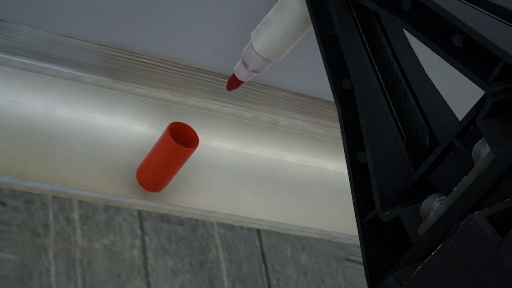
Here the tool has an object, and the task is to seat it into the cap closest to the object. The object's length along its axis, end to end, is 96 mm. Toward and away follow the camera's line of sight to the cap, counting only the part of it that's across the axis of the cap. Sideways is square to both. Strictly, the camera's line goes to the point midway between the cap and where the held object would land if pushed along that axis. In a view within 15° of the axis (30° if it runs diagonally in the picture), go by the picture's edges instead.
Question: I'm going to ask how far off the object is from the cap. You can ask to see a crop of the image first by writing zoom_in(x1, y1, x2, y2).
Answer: zoom_in(110, 0, 290, 180)
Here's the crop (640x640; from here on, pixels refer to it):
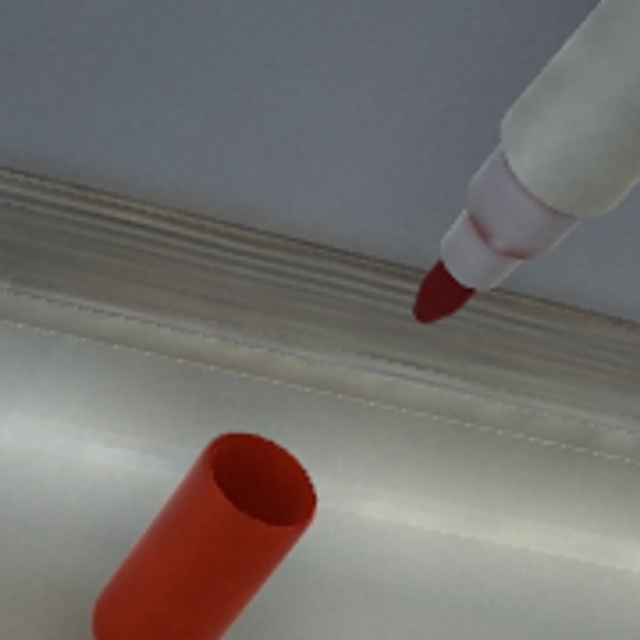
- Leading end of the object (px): [420, 318]
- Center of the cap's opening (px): [261, 480]
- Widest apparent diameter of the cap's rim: 110 px
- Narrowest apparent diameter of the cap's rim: 71 px
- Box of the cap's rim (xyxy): [213, 437, 309, 525]
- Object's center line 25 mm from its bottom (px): [592, 123]
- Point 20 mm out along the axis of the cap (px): [380, 327]
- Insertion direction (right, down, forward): [-0.51, 0.59, 0.62]
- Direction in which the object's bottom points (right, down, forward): [-0.53, 0.55, 0.64]
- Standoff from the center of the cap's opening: 20.7 mm
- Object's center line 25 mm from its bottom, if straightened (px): [584, 109]
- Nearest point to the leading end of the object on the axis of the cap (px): [385, 322]
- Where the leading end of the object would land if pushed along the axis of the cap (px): [296, 475]
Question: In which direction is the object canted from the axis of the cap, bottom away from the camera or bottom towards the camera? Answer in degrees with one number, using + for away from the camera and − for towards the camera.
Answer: 2
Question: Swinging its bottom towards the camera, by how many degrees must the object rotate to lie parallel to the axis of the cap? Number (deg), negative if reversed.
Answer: 2
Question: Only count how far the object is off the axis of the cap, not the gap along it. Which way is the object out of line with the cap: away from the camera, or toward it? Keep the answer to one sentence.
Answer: It is out of line away from the camera.
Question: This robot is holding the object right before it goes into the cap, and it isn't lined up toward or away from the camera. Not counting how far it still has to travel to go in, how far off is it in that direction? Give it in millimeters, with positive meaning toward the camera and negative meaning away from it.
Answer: -3.2 mm
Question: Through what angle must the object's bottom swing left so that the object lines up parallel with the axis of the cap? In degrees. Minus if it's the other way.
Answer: -3
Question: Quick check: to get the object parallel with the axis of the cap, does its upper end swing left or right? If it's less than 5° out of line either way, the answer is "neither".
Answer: neither
